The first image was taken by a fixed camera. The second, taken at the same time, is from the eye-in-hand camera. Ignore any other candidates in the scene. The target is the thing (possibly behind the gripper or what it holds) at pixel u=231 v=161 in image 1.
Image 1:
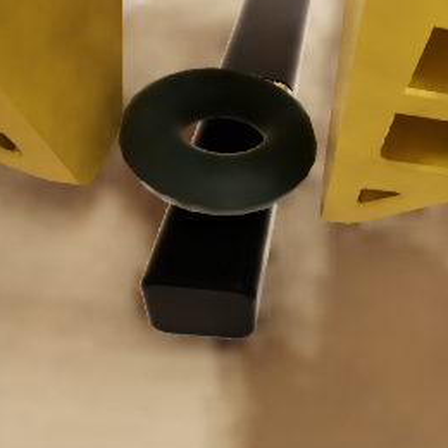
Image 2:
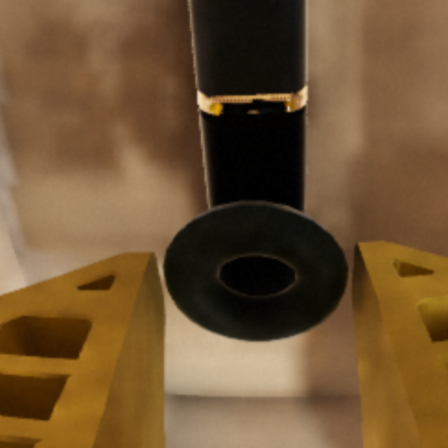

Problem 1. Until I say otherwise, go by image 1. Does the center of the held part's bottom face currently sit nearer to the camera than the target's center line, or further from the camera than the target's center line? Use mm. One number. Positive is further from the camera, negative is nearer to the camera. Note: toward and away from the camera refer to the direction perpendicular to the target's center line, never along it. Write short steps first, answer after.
Image 1: leading end at [223, 153], target at [231, 161]
Image 2: leading end at [256, 261], target at [257, 225]
Let g be the gap along the axis, d the offset away from image 1's camera, and s the offset to the right in image 1
s ≈ -1.0 mm
In image 1 it looks 1.1 mm out along the axis: 0.72 g + 0.7 d + 0.01 s = 1.1
In image 2 it looks 5.5 mm out along the axis: 0.69 g - 0.7 d - 0.15 s = 5.5
Solving: g = 4.6 mm, d = -3.1 mm
Answer: -3.1
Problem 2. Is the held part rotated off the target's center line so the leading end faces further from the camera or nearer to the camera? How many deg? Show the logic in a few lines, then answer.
Leading end at [223, 153]
10 mm back along its center line: [222, 96]
If it were straight, that would be at [222, 97]
The difference has a component of 1.4 px further from the camera
At about 4.73 px/mm, that's 1.4 / 4.73 = 0.3 mm
Its back end leans asin(0.3 / 10) = 2° that way, so its leading end points nearer to the camera
Answer: nearer, 2°
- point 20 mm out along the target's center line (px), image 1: [229, 48]
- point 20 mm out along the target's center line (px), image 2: [260, 330]
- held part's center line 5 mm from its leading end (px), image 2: [256, 285]
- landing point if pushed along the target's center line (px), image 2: [255, 240]
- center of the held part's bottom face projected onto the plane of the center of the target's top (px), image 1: [224, 175]
